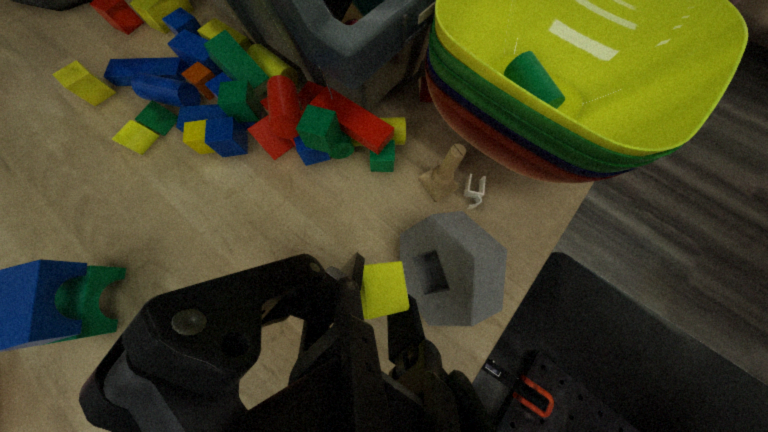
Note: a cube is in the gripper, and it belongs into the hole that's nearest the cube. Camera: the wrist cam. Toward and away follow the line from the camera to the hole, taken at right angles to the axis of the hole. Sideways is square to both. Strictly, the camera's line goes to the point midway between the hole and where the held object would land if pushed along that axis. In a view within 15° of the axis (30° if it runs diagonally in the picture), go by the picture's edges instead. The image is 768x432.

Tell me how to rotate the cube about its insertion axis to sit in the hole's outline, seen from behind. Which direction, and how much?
Counterclockwise, 4.0 degrees

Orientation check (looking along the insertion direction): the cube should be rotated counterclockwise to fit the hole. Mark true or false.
True

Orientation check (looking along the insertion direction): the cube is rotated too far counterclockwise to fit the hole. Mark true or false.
False

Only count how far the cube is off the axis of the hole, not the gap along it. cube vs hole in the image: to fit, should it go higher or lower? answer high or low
high

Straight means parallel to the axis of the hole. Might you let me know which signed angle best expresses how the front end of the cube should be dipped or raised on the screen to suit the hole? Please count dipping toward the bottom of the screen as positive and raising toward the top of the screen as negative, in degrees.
-6.2°

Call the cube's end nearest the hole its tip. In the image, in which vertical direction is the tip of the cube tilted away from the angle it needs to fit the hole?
Down

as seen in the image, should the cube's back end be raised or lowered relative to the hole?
it should be lowered.
